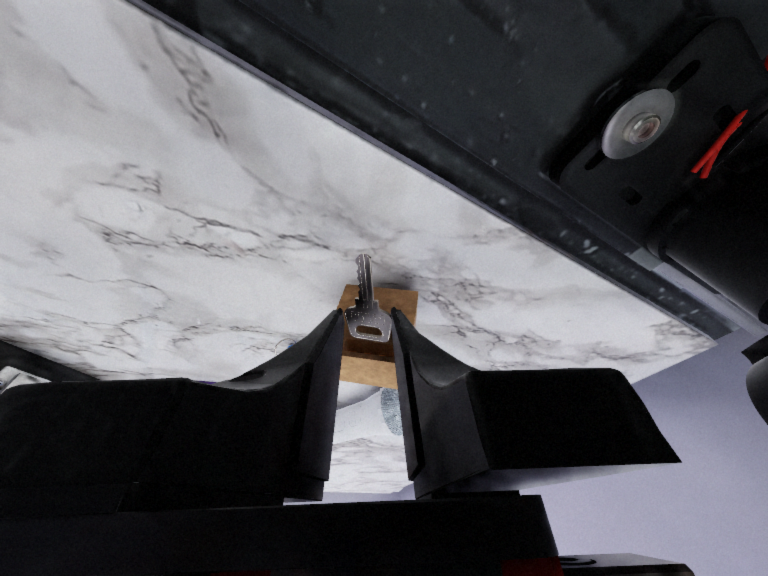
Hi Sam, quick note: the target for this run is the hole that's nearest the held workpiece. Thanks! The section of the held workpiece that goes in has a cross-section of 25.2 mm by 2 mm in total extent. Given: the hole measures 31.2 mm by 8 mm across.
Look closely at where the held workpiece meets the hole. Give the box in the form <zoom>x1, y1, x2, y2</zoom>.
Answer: <zoom>280, 240, 470, 430</zoom>
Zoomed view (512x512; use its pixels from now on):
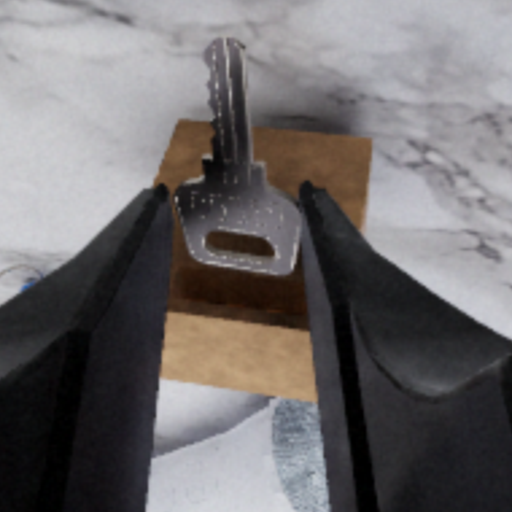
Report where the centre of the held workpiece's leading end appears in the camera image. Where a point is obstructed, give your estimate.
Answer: [242, 267]
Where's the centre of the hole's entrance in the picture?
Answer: [244, 291]
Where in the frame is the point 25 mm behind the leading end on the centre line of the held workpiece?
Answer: [233, 166]
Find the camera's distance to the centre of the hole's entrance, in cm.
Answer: 16.3 cm
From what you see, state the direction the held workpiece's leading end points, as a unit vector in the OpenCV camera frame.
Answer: [0.04, 0.85, 0.53]
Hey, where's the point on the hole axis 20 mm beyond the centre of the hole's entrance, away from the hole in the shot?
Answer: [238, 232]
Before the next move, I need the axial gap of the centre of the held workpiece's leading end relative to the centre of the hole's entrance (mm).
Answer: 7.8
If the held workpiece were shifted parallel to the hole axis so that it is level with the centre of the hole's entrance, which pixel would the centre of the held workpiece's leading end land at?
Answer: [244, 289]
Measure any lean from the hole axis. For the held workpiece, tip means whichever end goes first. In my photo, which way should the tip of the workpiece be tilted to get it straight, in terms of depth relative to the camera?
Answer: Away from the camera
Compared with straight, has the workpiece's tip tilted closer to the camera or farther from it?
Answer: Closer to the camera.
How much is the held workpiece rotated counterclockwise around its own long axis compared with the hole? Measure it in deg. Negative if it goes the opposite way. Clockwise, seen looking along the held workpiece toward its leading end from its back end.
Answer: -5
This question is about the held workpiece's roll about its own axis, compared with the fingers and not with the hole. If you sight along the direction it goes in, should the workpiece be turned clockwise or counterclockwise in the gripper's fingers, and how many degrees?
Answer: Counterclockwise, 17 degrees
